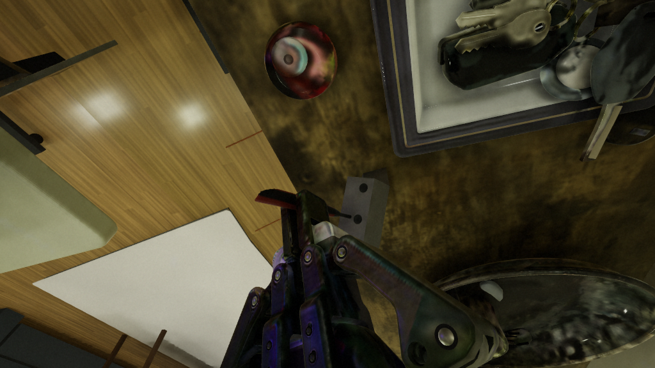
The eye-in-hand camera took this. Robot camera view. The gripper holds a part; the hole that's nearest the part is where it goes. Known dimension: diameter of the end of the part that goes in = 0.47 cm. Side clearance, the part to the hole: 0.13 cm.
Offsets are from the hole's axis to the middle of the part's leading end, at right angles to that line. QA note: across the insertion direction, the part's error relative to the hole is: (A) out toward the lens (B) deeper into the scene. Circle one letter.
B
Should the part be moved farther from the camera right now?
No
